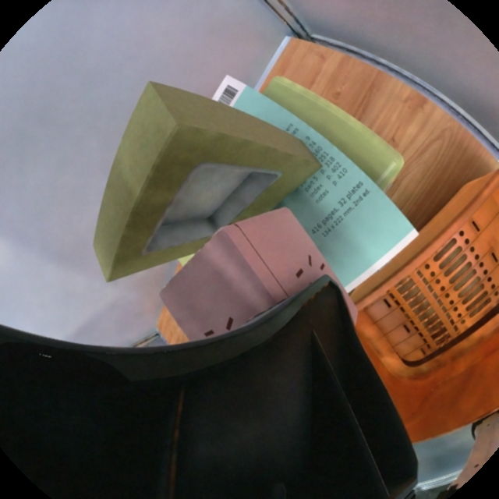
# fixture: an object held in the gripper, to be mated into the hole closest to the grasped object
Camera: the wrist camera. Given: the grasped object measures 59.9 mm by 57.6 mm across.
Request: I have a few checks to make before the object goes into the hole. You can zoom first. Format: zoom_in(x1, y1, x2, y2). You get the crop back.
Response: zoom_in(80, 110, 380, 410)
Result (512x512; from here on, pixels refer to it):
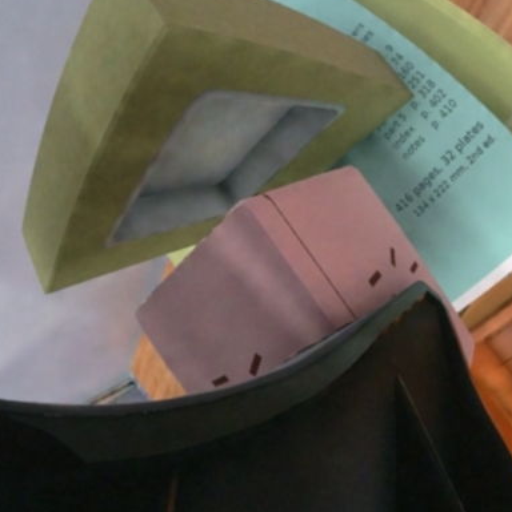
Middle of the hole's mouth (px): (225, 173)
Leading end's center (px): (242, 234)
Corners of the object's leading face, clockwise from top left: (240, 194), (352, 161), (243, 253), (129, 313)
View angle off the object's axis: 81.2°
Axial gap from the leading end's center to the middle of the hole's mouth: 21.2 mm
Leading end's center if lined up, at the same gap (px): (258, 229)
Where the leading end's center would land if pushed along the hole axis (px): (207, 175)
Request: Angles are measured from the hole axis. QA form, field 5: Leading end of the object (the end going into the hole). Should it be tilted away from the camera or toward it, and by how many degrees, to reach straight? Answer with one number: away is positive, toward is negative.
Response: 3.3°
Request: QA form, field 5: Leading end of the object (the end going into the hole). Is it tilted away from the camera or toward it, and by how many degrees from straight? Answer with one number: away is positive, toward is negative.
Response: -3.3°
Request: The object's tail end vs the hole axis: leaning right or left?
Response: Right
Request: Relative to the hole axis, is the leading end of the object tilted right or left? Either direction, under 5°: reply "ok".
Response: ok
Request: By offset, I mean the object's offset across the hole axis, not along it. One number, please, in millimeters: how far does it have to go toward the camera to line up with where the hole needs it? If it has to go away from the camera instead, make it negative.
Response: -5.8 mm
